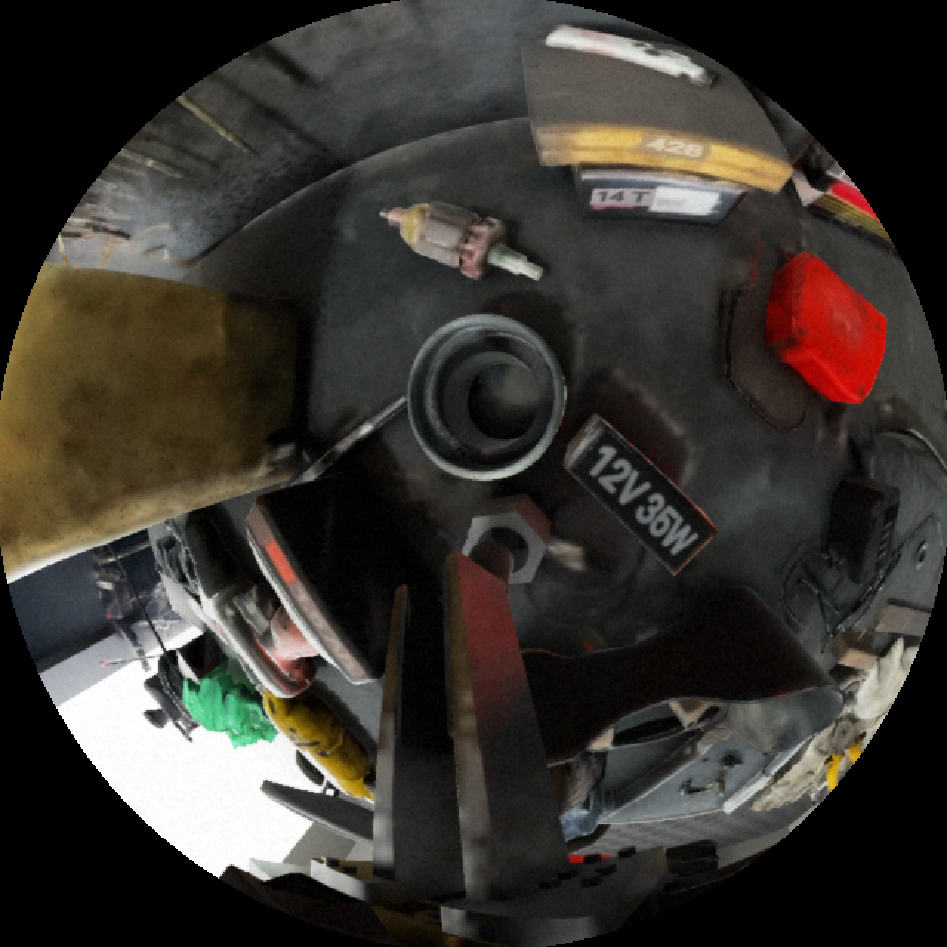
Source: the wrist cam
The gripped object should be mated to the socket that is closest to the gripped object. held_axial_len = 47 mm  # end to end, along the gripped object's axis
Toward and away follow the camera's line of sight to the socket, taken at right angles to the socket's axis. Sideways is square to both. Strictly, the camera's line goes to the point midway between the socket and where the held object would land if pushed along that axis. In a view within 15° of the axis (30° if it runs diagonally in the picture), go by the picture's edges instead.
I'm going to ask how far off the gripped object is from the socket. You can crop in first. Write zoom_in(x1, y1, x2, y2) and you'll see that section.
zoom_in(400, 490, 550, 640)
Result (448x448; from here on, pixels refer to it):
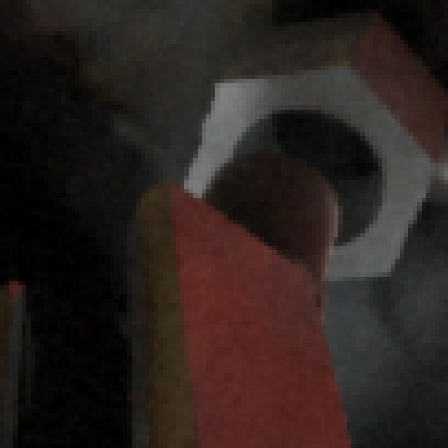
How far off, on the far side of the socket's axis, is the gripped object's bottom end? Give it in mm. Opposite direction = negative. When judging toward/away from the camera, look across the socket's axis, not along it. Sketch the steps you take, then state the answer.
Leading end at (271, 210), socket at (305, 181)
Gap along the axis ≈ 10.1 mm
Pushed straight in, it lands at (287, 182)
Its miss has a component of 8.9 px further from the camera
Scale that way ≈ 5.83 px/mm
Offset = 8.9 / 5.83 = 1.5 mm
Answer: 1.5
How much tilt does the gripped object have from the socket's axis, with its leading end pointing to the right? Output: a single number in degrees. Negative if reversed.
-4
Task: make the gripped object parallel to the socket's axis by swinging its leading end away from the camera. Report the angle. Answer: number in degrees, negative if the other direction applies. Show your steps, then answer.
If it were straight, the gripped object would be seen about 29° from end-on
It's seen about 33° from end-on
Its back end leans 33 - 29 = 4° further from the camera, so its leading end points nearer to the camera
Answer: 4
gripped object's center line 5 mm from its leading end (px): (264, 228)
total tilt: 6°
